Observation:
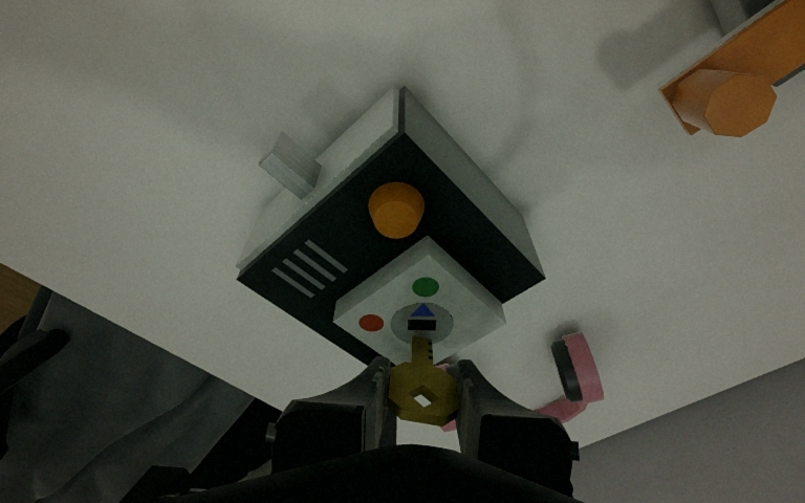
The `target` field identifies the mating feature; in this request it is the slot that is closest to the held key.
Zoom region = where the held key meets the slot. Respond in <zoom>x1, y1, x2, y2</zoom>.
<zoom>350, 290, 490, 430</zoom>
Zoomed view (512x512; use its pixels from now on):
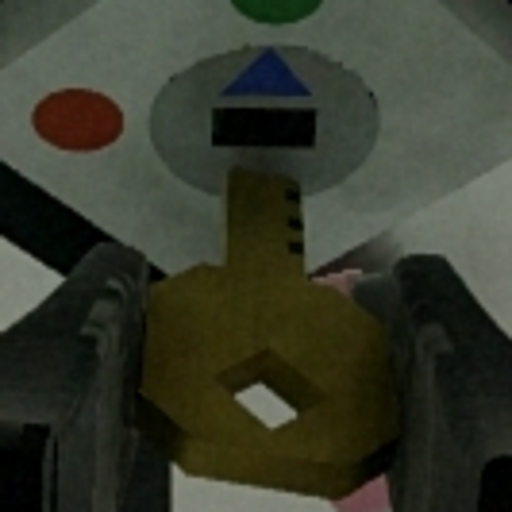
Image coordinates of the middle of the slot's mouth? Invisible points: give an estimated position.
(264, 128)
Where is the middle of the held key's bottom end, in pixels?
(260, 176)
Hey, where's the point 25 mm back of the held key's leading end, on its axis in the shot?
(263, 295)
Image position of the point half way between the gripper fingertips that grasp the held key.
(264, 346)
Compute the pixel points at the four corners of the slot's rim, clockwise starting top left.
(218, 110), (312, 112), (309, 145), (216, 143)
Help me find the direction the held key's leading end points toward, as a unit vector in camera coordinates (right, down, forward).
[0.02, -0.38, 0.92]
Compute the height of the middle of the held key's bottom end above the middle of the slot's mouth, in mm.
1
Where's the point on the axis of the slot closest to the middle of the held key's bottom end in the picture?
(264, 134)
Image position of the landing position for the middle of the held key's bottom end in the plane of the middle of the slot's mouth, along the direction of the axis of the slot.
(260, 170)
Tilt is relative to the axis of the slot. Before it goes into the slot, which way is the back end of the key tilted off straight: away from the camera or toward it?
The back end is tilted 16° toward the camera.
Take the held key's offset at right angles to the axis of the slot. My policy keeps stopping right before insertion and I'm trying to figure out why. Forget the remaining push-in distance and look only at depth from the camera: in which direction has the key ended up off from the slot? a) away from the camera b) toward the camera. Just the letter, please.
a
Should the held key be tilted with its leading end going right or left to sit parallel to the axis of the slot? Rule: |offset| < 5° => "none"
none
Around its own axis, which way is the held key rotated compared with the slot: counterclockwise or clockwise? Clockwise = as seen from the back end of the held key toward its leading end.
Clockwise
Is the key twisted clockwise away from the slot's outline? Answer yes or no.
Yes
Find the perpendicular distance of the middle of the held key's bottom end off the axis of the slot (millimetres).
8
